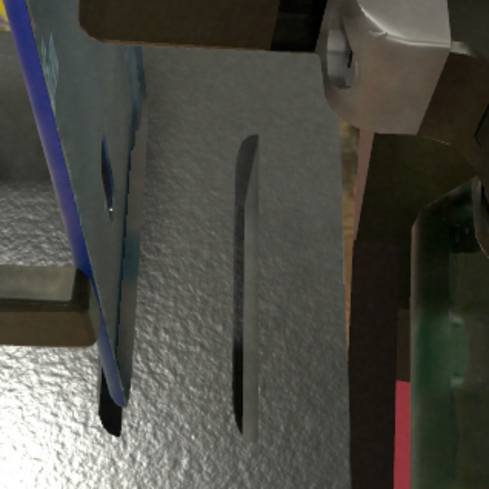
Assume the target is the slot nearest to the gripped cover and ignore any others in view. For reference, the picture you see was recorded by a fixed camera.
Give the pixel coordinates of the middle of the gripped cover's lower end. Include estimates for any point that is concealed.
(130,253)
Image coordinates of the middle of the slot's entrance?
(117,271)
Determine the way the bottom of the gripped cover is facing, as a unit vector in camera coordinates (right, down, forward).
[0.00, 0.42, 0.91]
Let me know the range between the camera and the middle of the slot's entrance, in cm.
29.9 cm
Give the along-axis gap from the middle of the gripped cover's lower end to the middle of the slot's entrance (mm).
3 mm
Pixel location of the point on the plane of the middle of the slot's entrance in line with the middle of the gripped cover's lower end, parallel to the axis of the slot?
(130,259)
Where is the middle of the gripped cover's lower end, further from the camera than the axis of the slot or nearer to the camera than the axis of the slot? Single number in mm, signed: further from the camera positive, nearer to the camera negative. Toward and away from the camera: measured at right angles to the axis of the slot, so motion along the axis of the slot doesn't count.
3
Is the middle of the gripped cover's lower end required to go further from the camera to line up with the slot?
no
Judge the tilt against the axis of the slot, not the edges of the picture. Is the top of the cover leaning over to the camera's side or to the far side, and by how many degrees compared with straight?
To the camera's side, 2 degrees.
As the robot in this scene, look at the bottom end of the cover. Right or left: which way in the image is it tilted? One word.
right
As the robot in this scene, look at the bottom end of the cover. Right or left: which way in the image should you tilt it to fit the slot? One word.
left
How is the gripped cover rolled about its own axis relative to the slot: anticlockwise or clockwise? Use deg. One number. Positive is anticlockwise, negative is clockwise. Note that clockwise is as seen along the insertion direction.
-1
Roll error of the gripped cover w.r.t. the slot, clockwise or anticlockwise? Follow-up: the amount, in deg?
clockwise, 1 deg
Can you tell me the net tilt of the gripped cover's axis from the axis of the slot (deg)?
6 deg
